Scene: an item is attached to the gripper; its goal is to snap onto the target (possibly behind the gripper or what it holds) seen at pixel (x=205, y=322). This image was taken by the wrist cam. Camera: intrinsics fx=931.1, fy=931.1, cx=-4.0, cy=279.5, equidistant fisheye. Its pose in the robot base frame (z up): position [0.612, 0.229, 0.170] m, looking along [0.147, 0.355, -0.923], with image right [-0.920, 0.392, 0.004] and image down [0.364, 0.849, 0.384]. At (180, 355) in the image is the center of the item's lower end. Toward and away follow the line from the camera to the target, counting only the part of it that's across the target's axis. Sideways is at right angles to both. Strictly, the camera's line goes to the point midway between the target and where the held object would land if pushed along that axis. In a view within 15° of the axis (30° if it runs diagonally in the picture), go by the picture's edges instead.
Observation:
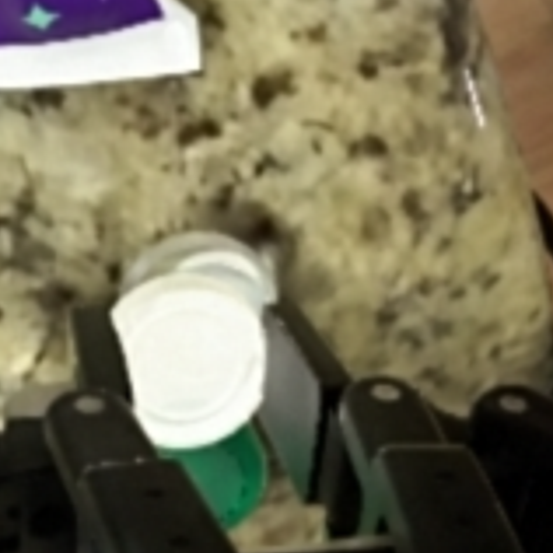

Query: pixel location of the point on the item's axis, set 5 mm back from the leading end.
(185, 365)
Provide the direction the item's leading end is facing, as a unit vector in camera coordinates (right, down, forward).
[0.02, -0.31, 0.95]
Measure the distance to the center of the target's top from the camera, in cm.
18.2 cm
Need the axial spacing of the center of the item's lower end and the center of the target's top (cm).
0.8
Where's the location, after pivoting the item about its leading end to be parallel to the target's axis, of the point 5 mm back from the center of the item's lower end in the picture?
(185, 367)
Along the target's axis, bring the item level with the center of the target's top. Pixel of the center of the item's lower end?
(173, 337)
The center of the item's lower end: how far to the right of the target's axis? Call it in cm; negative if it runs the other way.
-0.7
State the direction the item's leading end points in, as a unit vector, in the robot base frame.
[0.01, 0.08, -1.00]
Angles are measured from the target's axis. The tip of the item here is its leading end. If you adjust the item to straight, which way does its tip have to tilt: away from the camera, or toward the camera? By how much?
Toward the camera, 5 degrees
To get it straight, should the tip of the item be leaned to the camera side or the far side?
Lean it 5° to the camera side.
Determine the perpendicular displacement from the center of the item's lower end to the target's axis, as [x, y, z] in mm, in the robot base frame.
[-6.8, -0.4, 0.0]
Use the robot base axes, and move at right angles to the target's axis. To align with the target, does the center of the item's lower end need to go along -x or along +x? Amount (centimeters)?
0.7 cm -x
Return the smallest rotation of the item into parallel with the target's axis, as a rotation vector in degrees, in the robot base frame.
[-5, 1, 0]
